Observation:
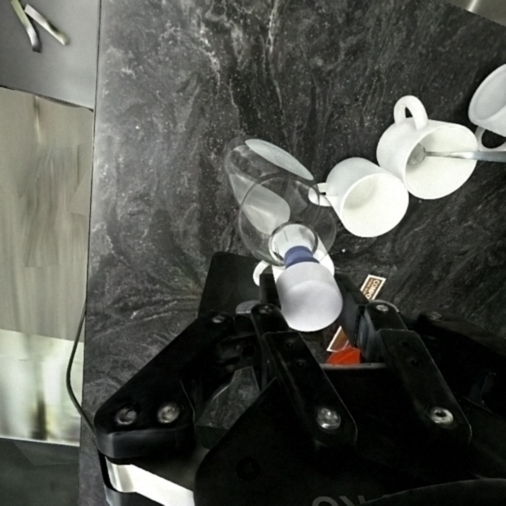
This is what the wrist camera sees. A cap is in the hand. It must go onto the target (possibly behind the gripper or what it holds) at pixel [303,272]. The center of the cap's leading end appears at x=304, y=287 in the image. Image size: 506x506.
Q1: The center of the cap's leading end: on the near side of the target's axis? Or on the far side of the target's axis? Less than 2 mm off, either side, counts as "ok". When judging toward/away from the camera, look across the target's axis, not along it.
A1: Far side
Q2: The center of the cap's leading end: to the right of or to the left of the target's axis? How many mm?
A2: Left, 1.6 mm
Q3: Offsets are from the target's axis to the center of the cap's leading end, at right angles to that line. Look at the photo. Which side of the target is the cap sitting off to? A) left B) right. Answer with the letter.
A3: A
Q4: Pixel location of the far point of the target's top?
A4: x=307, y=287
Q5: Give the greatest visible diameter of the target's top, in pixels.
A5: 38 px
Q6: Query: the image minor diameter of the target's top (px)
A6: 31 px
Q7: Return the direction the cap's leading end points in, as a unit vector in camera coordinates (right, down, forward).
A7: [-0.05, -0.49, 0.87]
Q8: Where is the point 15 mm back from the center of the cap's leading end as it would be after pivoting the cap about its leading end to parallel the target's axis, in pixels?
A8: x=310, y=305
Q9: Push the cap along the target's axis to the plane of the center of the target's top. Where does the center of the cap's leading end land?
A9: x=301, y=278
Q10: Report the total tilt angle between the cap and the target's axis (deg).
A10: 0 degrees
